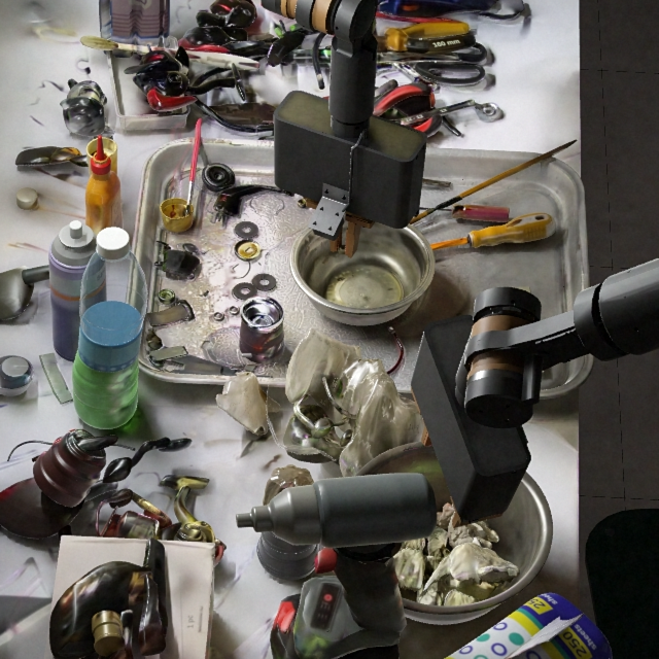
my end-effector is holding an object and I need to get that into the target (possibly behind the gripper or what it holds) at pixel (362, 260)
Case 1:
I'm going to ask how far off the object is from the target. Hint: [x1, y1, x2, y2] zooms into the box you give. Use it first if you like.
[210, 40, 540, 370]
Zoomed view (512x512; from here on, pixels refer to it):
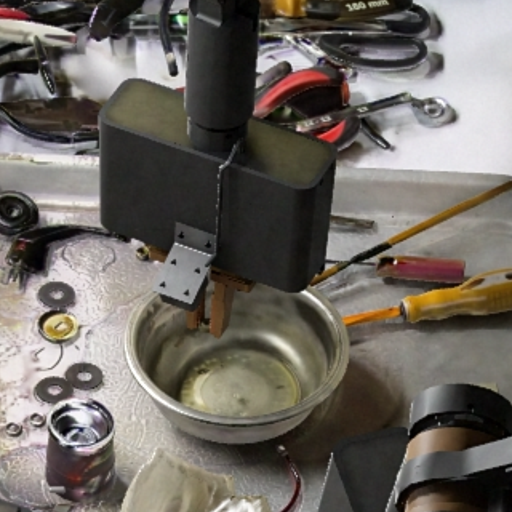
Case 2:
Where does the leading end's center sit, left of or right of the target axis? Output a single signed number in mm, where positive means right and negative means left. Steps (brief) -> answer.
Leading end at [206, 327], target at [236, 342]
Gap along the axis ≈ 3.0 mm
Pushed straight in, it lands at [206, 331]
Its miss has a component of 31.2 px left
Scale that way ≈ 1.6 px/mm
Offset = 31.2 / 1.6 = 19.5 mm
So: -19.5
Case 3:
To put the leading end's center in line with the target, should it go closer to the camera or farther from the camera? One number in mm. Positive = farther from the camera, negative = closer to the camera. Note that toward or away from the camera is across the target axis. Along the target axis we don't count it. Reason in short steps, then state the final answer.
Leading end at [206, 327], target at [236, 342]
Gap along the axis ≈ 3.0 mm
Pushed straight in, it lands at [206, 331]
Its miss has a component of 8.8 px farther from the camera
Scale that way ≈ 1.12 px/mm
Offset = 8.8 / 1.12 = 7.9 mm
So: -7.9
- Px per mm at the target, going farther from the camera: 1.1
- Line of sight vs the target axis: 45°
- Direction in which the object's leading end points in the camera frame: [-0.04, 0.71, 0.70]
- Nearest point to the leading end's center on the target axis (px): [237, 338]
